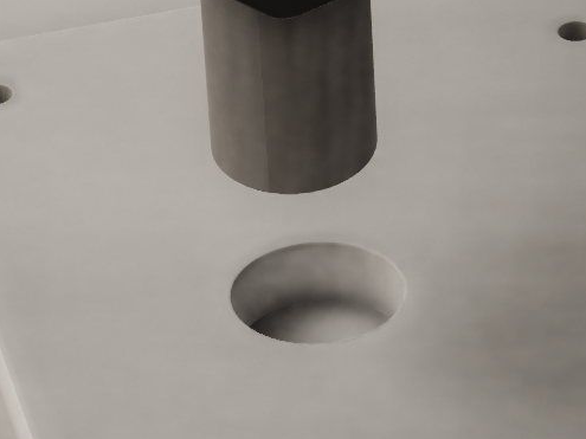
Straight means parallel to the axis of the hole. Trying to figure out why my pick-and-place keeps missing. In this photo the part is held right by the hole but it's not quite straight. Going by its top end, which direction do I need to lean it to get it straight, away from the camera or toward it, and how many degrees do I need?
Away from the camera, 5°
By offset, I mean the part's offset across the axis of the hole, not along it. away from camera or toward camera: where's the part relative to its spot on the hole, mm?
toward camera, 5.8 mm
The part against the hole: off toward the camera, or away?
toward the camera
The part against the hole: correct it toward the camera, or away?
away
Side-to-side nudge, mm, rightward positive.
1.4 mm
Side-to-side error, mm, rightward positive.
-1.4 mm
